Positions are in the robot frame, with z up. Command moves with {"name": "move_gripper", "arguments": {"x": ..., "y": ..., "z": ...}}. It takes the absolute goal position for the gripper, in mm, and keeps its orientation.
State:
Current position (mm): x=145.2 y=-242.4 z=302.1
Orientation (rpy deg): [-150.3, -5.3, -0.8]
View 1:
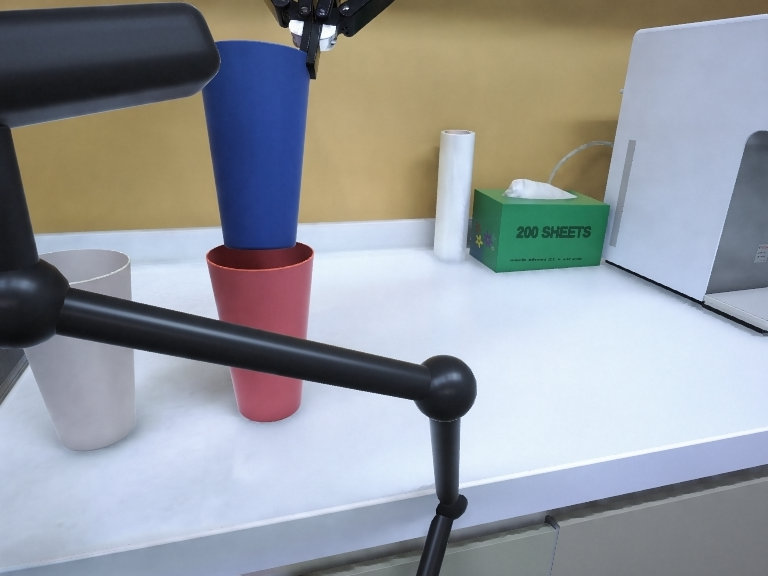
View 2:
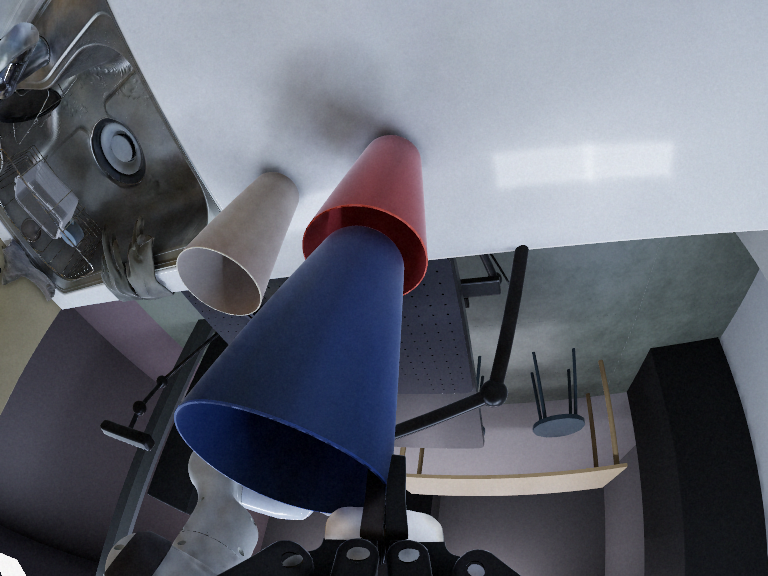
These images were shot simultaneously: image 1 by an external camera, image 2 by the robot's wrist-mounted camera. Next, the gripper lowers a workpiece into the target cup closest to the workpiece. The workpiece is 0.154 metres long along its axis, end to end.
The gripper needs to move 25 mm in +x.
{"name": "move_gripper", "arguments": {"x": 170.2, "y": -242.4, "z": 302.1}}

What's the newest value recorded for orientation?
[-150.3, -5.3, -0.8]
